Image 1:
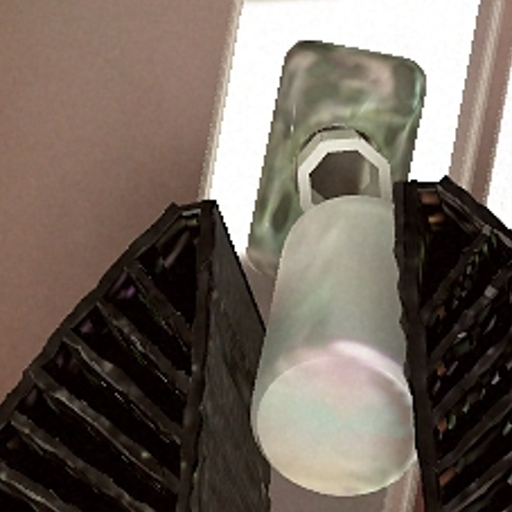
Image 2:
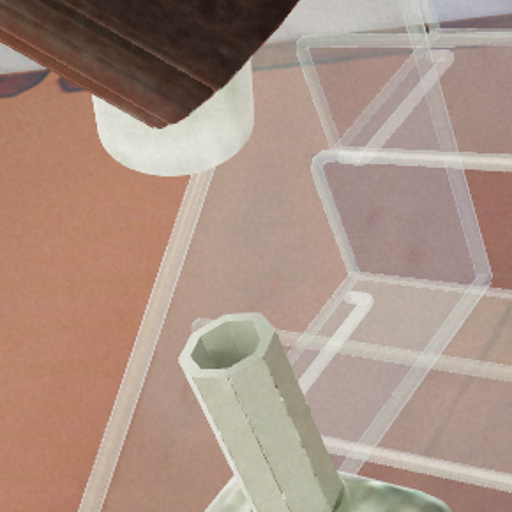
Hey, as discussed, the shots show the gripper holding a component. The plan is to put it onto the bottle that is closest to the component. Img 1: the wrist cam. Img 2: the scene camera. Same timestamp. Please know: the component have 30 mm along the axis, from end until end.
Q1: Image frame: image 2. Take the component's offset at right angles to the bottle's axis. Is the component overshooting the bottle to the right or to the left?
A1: right
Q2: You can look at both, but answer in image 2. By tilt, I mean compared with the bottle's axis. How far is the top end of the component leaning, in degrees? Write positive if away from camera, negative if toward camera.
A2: -18°
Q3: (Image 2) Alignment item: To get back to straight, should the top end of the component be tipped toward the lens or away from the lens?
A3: The top end should be tipped 18° away from the lens.
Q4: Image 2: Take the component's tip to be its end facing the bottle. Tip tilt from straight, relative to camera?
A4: 18° away from the camera.
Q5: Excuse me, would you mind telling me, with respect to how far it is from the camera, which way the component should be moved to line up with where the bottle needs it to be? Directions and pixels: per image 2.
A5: Farther from the camera
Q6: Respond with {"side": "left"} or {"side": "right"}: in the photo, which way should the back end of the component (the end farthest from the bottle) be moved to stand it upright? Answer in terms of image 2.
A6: {"side": "left"}
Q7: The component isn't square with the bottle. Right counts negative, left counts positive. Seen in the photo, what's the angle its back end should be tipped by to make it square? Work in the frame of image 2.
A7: 13°
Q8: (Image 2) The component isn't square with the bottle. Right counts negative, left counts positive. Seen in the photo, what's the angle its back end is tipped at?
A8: -13°
